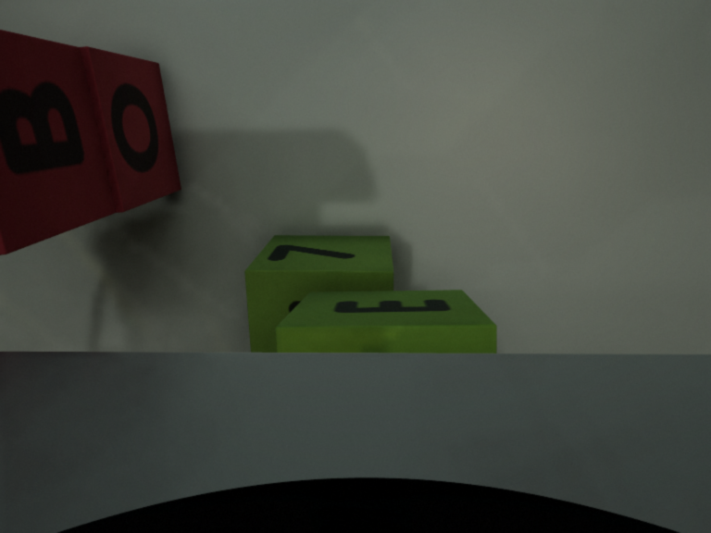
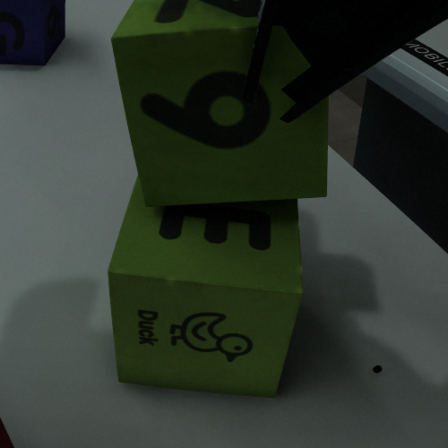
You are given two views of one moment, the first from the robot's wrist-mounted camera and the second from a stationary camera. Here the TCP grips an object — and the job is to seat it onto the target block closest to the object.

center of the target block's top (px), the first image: [320, 339]
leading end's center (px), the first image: [386, 365]
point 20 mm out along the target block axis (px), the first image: [313, 368]
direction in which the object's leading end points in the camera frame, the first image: [0.06, -0.11, 0.99]
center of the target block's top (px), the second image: [212, 219]
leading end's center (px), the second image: [237, 151]
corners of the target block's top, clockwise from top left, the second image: [142, 159], [297, 179], [303, 293], [105, 270]
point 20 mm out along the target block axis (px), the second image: [219, 159]
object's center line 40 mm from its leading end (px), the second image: [226, 27]
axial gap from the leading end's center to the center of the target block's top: 8.7 mm
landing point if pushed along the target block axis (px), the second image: [233, 175]
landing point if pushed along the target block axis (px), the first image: [386, 352]

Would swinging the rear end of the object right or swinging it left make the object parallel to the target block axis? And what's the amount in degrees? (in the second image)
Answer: right, 11°

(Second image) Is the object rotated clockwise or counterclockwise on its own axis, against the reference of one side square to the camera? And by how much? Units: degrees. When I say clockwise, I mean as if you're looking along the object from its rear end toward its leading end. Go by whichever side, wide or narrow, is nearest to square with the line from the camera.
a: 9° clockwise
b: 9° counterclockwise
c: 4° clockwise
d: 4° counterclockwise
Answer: c

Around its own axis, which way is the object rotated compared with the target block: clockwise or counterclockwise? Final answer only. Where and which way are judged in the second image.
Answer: counterclockwise

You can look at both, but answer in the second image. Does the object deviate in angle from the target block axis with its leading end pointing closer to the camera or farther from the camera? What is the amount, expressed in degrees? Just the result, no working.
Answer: farther, 1°

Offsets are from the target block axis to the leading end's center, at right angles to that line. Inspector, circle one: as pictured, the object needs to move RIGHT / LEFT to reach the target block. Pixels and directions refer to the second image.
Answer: Left

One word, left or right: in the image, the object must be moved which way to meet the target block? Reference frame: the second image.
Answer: left

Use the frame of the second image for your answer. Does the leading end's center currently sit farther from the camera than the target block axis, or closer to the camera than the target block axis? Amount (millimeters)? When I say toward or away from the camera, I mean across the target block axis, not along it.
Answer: farther, 22.5 mm

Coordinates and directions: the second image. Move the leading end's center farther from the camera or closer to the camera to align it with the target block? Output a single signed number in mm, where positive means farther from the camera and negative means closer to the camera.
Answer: -22.5
